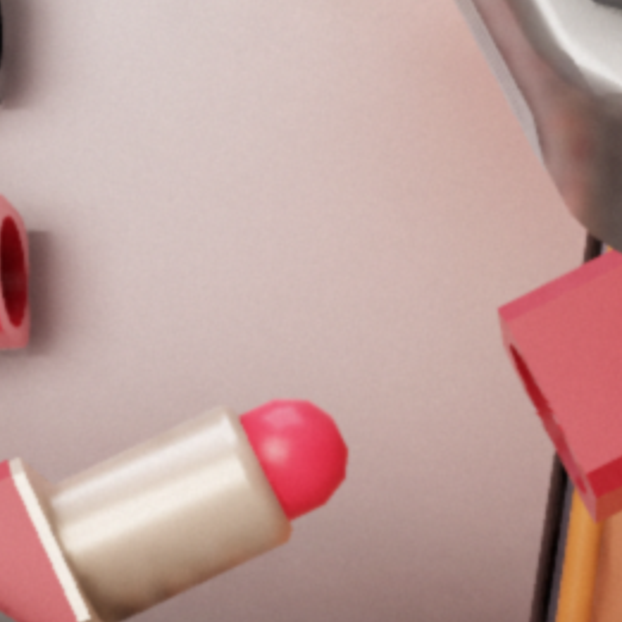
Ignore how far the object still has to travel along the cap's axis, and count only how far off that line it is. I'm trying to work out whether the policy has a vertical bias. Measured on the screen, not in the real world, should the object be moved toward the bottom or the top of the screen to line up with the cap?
Bottom
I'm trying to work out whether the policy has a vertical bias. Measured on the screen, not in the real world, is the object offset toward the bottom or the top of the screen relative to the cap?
Top
